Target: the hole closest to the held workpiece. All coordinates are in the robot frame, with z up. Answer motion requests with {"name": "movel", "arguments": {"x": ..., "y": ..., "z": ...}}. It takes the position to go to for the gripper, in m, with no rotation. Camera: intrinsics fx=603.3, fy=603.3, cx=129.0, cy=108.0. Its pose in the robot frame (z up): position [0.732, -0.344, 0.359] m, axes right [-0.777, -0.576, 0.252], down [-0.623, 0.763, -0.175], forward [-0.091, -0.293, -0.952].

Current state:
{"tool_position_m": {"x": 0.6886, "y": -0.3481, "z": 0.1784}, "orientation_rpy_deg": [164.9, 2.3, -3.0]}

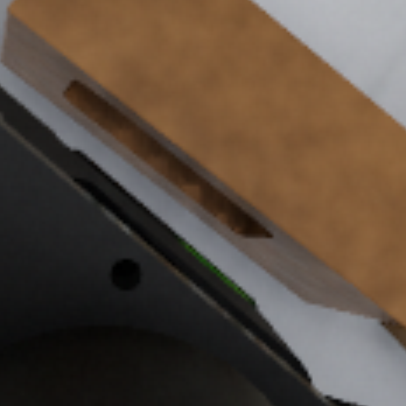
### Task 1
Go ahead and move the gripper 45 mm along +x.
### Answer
{"name": "movel", "arguments": {"x": 0.7336, "y": -0.3481, "z": 0.1784}}
